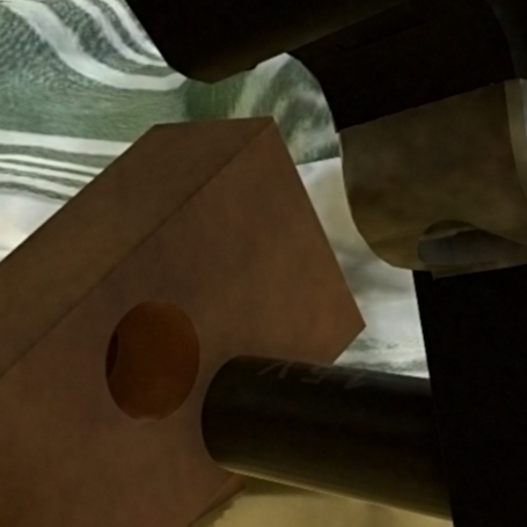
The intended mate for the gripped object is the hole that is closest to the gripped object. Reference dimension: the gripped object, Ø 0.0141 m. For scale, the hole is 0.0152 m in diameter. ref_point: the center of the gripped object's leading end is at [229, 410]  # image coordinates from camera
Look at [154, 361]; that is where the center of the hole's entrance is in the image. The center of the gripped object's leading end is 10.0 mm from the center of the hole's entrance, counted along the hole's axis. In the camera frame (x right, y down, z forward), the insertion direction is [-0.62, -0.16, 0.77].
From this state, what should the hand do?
Swing the gripped object's tail end 6° nearer to the camera, pivoting on its leading end. Shift the gripped object 4.1 mm toward the top of the picture and 4.8 mm nearer to the camera. Then guide it straight in.
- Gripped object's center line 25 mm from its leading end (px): [409, 443]
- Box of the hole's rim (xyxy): [105, 299, 199, 421]
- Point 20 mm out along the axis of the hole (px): [268, 381]
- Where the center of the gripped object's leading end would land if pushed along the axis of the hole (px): [175, 399]
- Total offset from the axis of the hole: 6.3 mm
